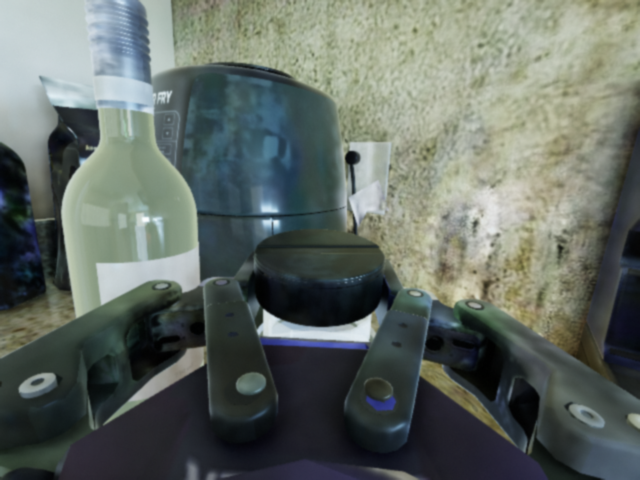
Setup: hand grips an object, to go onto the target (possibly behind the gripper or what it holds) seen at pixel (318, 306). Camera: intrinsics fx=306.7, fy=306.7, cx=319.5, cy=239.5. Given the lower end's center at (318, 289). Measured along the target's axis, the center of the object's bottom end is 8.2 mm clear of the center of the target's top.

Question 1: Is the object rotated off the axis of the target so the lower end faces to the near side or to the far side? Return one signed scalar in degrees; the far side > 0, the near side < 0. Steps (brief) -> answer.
If it were straight, the object would be seen about 67° from end-on
It's seen about 60° from end-on
Its back end leans 67 - 60 = 7° to the near side, so its lower end points to the far side
=> 7
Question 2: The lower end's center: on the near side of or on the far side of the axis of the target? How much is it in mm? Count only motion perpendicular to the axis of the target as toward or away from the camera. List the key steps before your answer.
Lower end at (318, 289), target at (318, 306)
Gap along the axis ≈ 8.2 mm
Pushed straight on, it lands at (317, 306)
Its miss has a component of 0.1 px to the far side
Scale that way ≈ 0.98 px/mm
Offset = 0.1 / 0.98 = 0.1 mm
=> 0.1 mm to the far side
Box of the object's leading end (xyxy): [255, 263, 380, 327]
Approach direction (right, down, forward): [-0.05, 0.97, 0.23]
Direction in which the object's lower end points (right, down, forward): [-0.04, 0.93, 0.35]
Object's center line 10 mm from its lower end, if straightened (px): (319, 268)
